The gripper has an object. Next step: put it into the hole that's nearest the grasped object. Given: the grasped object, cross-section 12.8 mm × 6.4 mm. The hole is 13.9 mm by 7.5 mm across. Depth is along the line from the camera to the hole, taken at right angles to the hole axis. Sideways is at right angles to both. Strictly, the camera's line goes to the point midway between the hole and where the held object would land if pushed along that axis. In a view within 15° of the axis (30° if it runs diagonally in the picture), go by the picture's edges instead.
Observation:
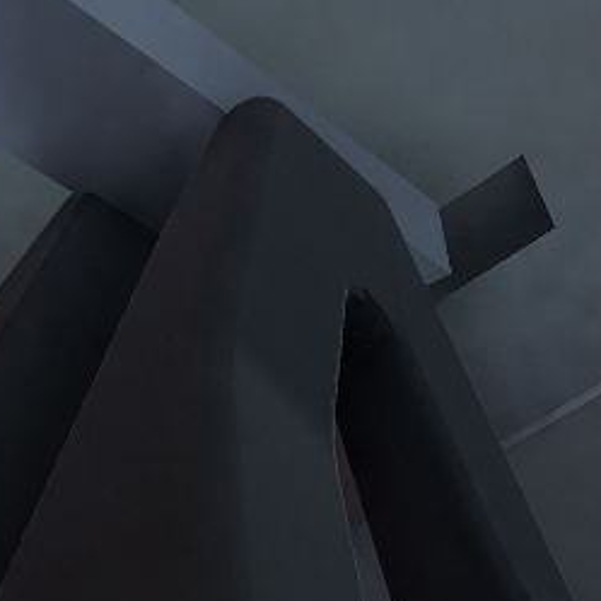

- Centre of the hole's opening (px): (465, 237)
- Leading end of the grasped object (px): (374, 272)
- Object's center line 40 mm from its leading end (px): (12, 25)
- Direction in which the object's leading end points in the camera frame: [0.63, 0.44, 0.64]
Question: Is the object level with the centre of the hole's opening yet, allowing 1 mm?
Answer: No
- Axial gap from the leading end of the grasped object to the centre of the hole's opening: 0.43 cm
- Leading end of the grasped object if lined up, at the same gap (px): (435, 216)
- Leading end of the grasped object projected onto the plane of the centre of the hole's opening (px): (404, 292)
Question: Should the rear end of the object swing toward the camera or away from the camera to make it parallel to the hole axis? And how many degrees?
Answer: Toward, 1.1 degrees
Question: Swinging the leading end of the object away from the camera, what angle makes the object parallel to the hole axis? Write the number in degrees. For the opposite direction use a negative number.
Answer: +1.1
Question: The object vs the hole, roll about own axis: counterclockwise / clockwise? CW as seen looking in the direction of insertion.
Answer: Clockwise
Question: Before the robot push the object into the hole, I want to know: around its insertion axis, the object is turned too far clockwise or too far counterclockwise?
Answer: Too far clockwise
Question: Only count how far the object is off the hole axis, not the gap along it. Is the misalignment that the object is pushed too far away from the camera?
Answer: Yes
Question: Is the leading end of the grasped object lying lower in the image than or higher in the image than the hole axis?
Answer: Lower
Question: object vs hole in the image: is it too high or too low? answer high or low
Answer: low
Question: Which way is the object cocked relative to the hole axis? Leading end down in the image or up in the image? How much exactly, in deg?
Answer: Down, 0.7 degrees
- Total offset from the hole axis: 0.65 cm
